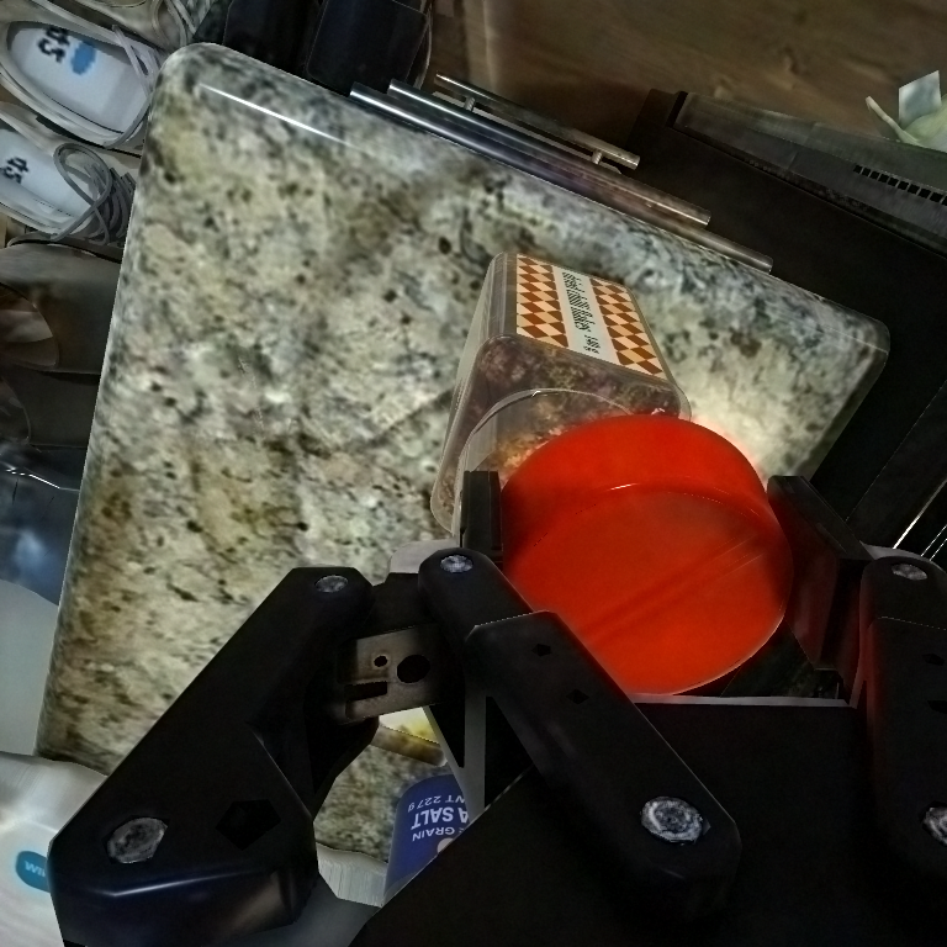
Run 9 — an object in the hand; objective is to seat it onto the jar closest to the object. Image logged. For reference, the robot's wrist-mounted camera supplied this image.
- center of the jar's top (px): (563, 531)
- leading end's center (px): (626, 532)
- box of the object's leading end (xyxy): [490, 413, 764, 631]
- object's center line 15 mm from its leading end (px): (638, 579)
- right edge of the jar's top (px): (677, 512)
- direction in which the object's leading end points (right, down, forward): [0.01, -0.54, 0.84]
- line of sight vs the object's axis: 38.2 degrees
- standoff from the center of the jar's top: 11.3 mm
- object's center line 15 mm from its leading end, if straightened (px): (636, 573)
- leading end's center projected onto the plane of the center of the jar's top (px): (620, 505)
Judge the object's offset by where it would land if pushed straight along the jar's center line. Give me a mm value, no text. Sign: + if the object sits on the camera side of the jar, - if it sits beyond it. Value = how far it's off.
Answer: 4.1
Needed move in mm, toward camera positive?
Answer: -4.1 mm
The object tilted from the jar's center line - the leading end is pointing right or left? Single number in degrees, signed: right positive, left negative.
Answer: -0.6
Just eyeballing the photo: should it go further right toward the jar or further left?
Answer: It should go further left.
